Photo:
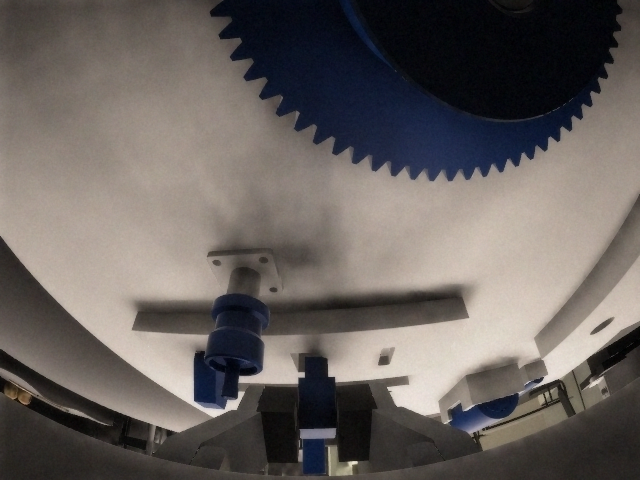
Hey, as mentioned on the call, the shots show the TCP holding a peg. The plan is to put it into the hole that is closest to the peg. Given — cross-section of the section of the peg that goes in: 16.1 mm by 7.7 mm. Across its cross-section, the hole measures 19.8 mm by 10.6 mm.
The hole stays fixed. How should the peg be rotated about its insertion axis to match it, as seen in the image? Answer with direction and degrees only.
counterclockwise 5 degrees
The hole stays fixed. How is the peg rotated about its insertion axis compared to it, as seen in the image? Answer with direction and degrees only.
clockwise 5 degrees
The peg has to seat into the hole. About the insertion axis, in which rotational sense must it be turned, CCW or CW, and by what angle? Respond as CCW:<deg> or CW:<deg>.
CCW:5
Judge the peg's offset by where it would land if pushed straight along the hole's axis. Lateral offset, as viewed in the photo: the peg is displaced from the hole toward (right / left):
Right
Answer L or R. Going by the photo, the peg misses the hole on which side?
R
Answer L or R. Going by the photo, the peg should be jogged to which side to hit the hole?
L
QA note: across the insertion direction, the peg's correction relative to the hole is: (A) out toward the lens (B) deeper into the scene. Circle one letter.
B
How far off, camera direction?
3 mm too close to the camera.
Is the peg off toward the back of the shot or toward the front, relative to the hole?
Toward the front
